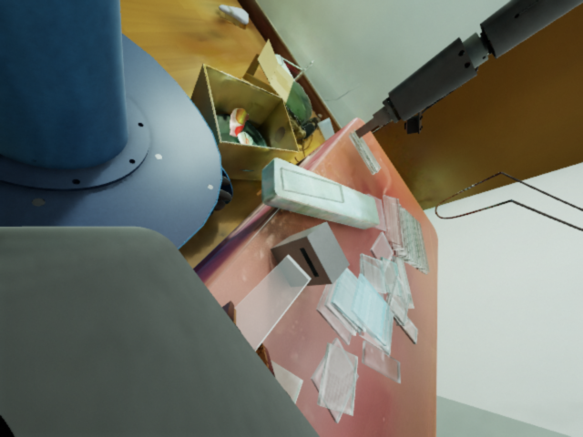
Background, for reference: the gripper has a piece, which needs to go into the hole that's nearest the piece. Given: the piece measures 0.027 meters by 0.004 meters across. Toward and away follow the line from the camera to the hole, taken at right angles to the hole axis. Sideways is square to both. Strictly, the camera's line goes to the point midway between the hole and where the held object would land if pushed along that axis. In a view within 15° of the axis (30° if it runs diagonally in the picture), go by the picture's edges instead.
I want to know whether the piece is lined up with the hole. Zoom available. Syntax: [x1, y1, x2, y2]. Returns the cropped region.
[200, 210, 330, 340]
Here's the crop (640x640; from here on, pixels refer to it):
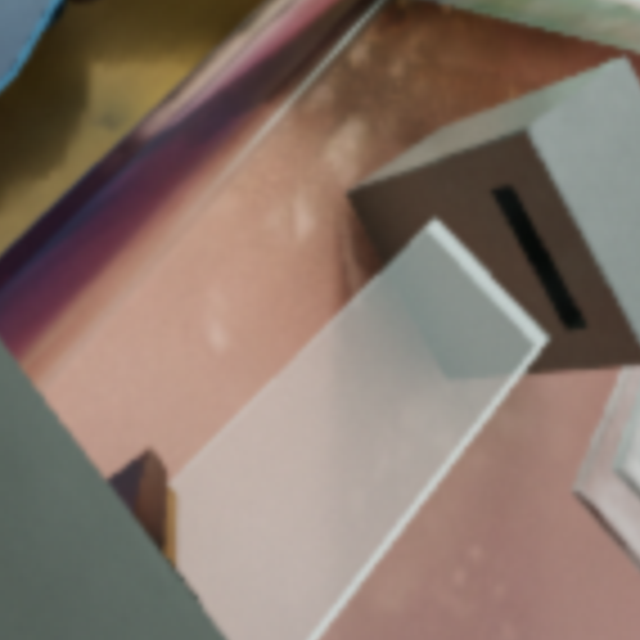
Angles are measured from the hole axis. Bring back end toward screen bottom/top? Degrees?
Toward screen top, 6°
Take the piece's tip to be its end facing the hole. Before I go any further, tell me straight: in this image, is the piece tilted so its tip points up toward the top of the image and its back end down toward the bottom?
Yes
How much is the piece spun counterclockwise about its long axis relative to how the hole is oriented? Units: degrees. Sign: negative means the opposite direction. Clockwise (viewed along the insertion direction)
16
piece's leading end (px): (486, 282)
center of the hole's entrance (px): (539, 258)
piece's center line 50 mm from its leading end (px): (281, 514)
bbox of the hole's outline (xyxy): [490, 184, 588, 330]
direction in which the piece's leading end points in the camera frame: [0.58, -0.46, 0.68]
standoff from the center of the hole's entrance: 11.9 mm
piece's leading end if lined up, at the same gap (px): (498, 295)
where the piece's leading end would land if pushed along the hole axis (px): (528, 246)
